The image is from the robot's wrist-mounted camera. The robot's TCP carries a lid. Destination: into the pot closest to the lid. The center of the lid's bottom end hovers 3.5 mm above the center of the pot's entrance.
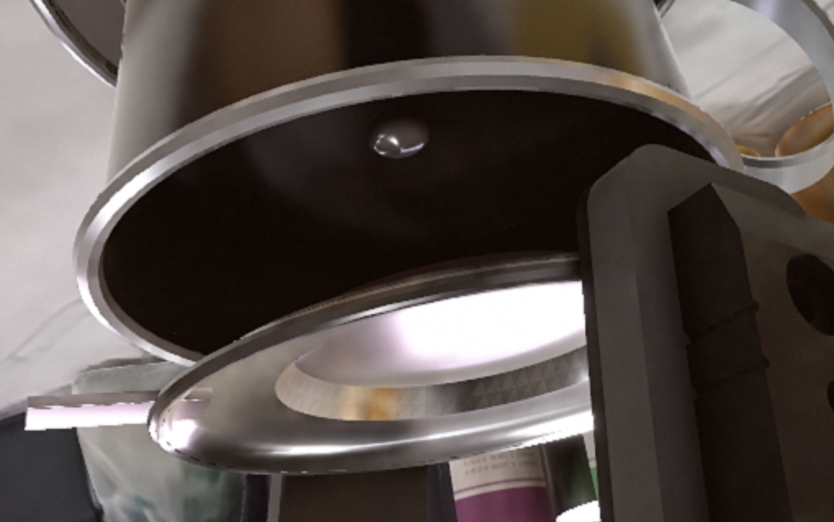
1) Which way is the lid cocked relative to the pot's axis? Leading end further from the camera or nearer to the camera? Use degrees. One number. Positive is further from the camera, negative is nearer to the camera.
-2.9
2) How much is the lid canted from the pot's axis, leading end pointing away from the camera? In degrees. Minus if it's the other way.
-2.9
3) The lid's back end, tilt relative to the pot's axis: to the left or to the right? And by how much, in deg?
Right, 0.8°
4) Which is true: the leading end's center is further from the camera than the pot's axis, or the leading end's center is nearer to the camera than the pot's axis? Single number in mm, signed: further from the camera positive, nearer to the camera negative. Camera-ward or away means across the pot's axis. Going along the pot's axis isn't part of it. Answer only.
6.6
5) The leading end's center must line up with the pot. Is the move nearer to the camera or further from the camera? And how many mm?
Nearer, 6.6 mm
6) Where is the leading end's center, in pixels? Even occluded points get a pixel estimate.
(466, 319)
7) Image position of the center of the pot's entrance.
(429, 276)
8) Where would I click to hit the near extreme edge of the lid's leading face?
(458, 248)
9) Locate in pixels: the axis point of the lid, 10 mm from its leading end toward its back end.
(480, 399)
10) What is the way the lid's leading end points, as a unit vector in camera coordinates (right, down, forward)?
[-0.19, -0.89, 0.41]
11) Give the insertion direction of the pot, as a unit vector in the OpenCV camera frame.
[-0.17, -0.87, 0.46]
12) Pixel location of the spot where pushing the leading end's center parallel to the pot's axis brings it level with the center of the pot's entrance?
(462, 293)
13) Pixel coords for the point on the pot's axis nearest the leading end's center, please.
(433, 303)
